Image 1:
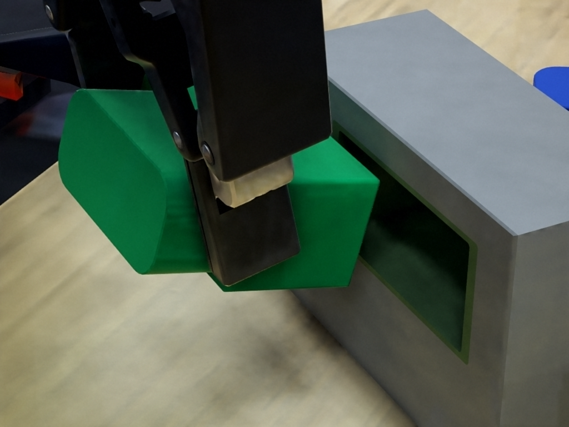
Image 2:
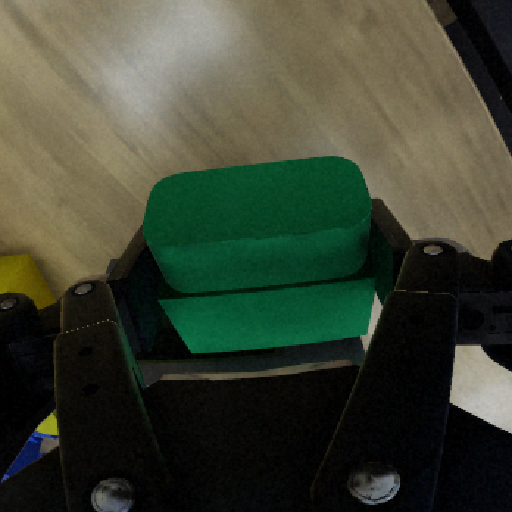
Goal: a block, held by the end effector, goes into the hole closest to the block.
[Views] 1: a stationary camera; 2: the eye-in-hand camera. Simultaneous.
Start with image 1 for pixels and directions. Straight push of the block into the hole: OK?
No. Swing the block's tail end 11.5 degrees toward the bottom of the picture and 9.5 degrees to the far side, pivoting on its leading end. Shift the block 21.3 mm toward the bottom of the picture and 26.2 mm to the near side. Then slide it straight in.
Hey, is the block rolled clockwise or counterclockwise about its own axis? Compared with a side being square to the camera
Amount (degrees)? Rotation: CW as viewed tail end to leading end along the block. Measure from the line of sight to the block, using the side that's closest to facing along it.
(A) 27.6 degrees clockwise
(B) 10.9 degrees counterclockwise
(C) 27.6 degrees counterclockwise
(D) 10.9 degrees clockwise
A
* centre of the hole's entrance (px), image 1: (397, 237)
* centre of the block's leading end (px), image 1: (304, 178)
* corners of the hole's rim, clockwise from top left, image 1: (338, 129), (469, 244), (461, 353), (335, 231)
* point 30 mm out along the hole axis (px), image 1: (294, 266)
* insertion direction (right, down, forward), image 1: [0.88, -0.23, 0.40]
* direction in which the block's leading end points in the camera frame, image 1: [0.84, -0.01, 0.54]
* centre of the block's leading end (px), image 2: (275, 309)
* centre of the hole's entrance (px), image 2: (192, 328)
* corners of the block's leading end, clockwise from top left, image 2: (194, 282), (351, 265), (367, 335), (190, 353)
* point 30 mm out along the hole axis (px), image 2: (173, 270)
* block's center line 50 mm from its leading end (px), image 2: (257, 219)
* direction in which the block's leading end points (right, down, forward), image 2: [0.05, 0.74, 0.67]
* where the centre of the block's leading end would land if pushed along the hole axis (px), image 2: (277, 325)
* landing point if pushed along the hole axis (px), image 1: (334, 170)
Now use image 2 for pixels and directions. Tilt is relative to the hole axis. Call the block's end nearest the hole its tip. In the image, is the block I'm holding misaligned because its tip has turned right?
Yes
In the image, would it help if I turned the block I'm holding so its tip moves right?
No
